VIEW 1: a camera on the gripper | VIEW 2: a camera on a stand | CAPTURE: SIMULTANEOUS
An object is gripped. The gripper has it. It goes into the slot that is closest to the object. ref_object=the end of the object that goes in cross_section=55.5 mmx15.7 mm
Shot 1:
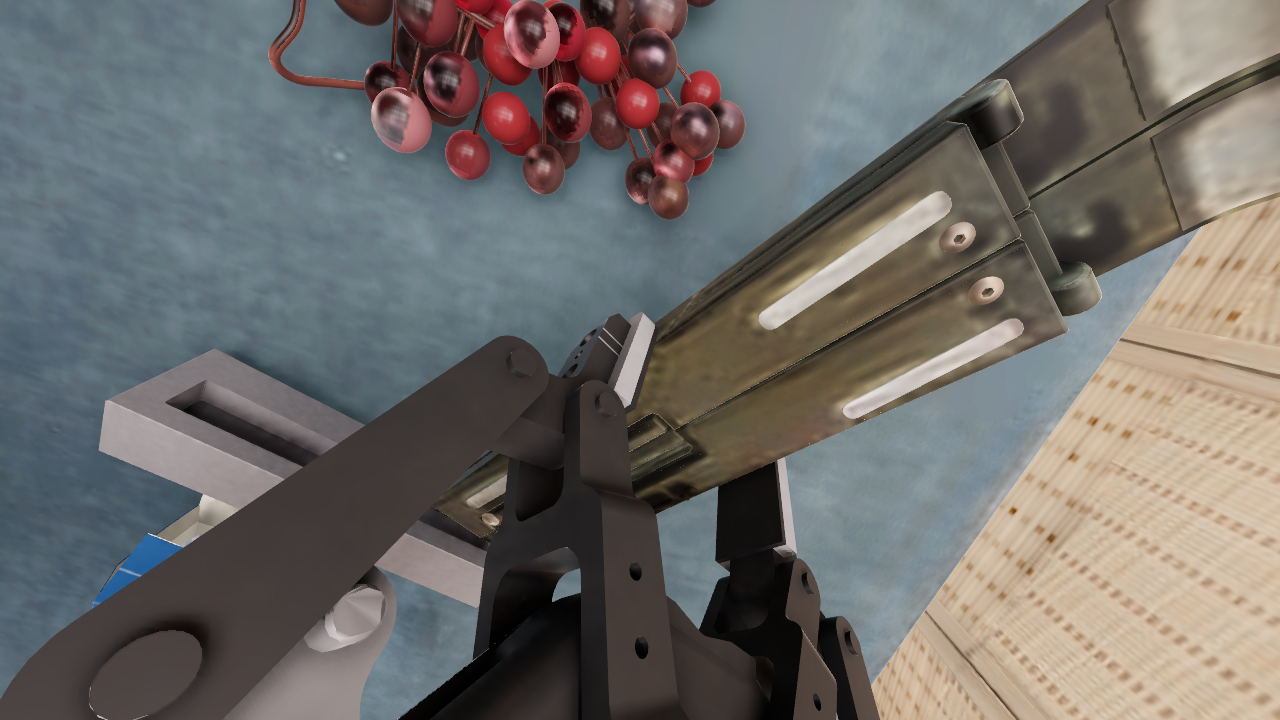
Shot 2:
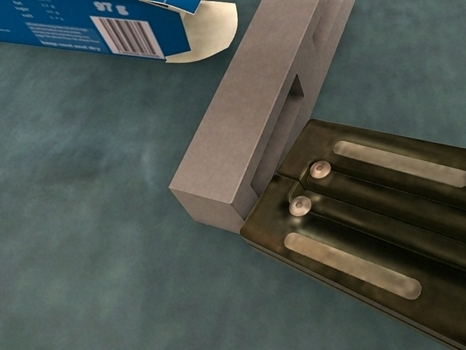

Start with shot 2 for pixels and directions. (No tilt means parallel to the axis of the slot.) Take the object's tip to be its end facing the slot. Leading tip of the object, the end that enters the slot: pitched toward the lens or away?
Away

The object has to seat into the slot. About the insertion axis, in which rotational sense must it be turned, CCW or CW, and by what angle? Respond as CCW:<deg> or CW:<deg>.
CCW:2

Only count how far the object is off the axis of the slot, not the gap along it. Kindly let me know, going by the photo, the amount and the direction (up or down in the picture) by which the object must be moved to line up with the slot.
Up, 18.5 mm

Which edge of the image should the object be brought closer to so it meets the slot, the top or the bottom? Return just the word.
top

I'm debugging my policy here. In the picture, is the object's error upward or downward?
Downward

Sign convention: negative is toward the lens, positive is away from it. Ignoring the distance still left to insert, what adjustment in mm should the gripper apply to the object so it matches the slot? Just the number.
11.5

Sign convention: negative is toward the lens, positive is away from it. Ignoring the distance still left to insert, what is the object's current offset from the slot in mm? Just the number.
-11.5

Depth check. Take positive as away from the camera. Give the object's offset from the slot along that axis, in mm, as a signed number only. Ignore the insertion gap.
-11.5

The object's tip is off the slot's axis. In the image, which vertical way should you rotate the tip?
Down

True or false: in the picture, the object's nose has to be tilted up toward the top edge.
False
